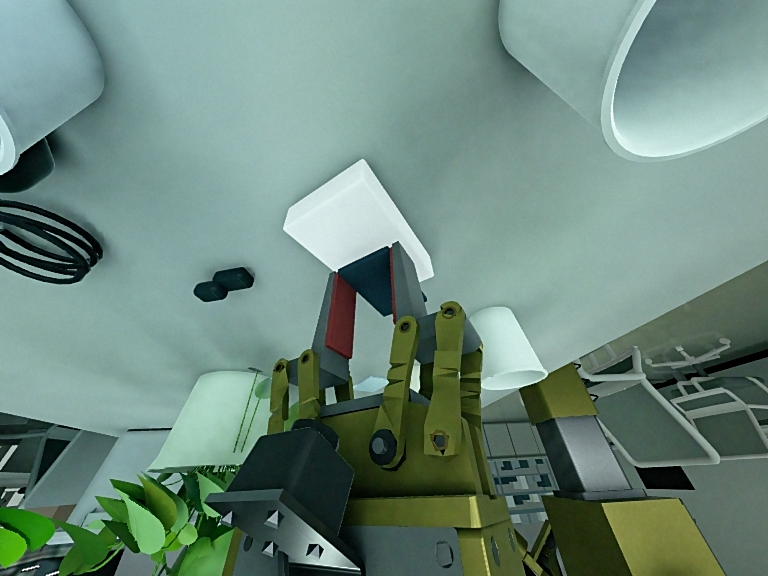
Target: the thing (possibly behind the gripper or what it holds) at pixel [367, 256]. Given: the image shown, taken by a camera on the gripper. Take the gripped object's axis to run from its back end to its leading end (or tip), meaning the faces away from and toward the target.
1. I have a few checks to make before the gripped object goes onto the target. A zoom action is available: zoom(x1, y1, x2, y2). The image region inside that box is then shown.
zoom(230, 70, 510, 350)
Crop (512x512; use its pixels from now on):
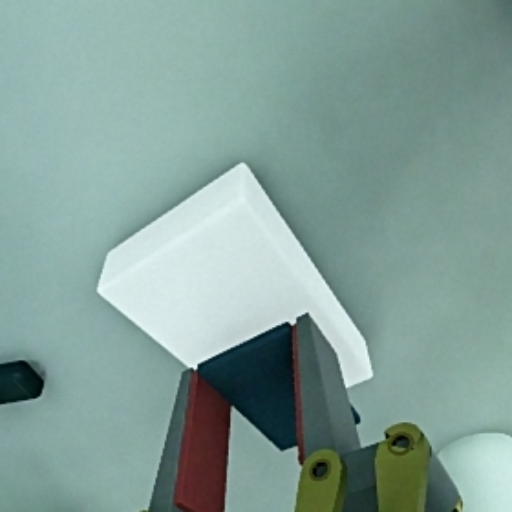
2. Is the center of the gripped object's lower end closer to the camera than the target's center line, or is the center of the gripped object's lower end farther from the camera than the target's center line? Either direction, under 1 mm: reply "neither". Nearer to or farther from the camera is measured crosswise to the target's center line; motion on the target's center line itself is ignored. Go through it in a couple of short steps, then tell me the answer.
Leading end at [283, 390], target at [252, 340]
Gap along the axis ≈ 20.2 mm
Pushed straight on, it lands at [281, 353]
Its miss has a component of 14.2 px farther from the camera
Scale that way ≈ 1.65 px/mm
Offset = 14.2 / 1.65 = 8.6 mm
Final answer: Farther
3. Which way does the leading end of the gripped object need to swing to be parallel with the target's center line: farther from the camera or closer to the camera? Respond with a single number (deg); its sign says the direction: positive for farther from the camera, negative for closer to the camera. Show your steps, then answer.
If it were straight, the gripped object would be seen about 52° from end-on
It's seen about 48° from end-on
Its back end leans 52 - 48 = 4° closer to the camera, so its leading end points farther from the camera
Final answer: -4
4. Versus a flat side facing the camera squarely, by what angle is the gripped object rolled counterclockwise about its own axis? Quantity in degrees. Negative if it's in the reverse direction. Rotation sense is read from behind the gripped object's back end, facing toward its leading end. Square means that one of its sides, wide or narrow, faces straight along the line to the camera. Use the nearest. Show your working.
Across its leading end, its midline runs from [242, 407] to [328, 372]
Square to the camera, that would run from [234, 392] to [333, 389]
So it's rolled about 29° counterclockwise
Final answer: 29
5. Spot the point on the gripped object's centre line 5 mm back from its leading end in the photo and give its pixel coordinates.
[284, 400]
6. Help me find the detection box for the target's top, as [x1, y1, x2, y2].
[94, 197, 374, 425]
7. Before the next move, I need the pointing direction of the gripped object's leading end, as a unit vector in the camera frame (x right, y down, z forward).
[-0.02, -0.76, 0.65]
